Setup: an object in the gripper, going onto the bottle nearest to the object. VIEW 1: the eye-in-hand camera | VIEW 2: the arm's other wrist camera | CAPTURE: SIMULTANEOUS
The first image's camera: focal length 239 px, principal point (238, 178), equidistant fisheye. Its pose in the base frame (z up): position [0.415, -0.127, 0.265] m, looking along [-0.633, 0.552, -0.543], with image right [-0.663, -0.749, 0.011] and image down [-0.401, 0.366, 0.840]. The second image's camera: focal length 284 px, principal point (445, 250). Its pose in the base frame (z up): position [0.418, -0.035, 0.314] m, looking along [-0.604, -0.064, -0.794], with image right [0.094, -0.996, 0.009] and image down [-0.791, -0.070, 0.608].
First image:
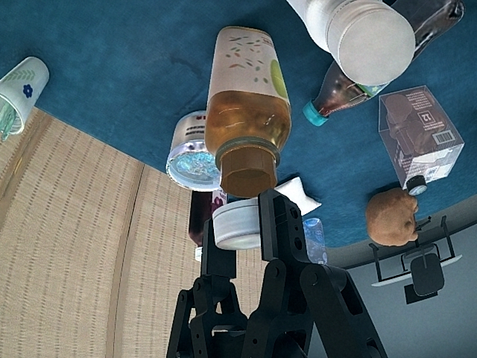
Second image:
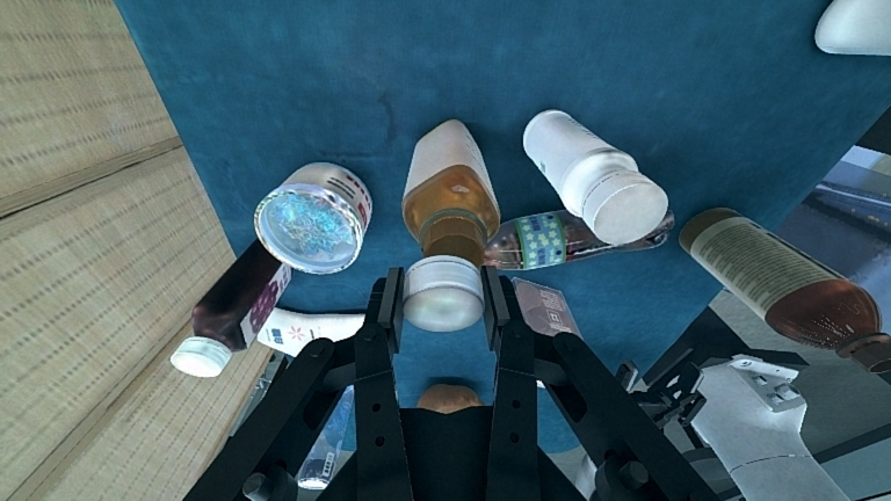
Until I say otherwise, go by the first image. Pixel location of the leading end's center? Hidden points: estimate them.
(246, 212)
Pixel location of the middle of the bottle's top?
(248, 184)
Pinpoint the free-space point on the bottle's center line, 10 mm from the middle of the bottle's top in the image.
(249, 199)
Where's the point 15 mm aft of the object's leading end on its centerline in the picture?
(249, 236)
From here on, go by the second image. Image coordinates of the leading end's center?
(443, 281)
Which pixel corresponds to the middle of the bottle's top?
(454, 257)
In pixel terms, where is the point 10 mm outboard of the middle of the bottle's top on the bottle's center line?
(454, 269)
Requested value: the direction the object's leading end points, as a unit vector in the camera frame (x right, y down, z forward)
[-0.02, -0.71, 0.71]
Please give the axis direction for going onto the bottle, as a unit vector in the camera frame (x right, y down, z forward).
[-0.01, -0.61, 0.79]
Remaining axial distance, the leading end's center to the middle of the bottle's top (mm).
15.3 mm
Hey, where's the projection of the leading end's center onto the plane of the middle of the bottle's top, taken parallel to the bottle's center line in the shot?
(442, 263)
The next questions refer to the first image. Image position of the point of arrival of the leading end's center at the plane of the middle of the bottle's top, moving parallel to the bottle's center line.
(245, 190)
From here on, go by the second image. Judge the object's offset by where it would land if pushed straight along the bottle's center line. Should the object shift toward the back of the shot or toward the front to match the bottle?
Toward the front
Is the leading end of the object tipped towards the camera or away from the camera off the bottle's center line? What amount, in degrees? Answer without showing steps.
towards, 7.5°
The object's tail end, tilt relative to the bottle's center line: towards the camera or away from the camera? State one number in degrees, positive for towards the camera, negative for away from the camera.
-7.5
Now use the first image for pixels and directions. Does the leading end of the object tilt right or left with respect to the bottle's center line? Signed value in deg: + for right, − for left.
-5.6
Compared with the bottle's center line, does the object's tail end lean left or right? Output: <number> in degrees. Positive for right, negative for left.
5.6
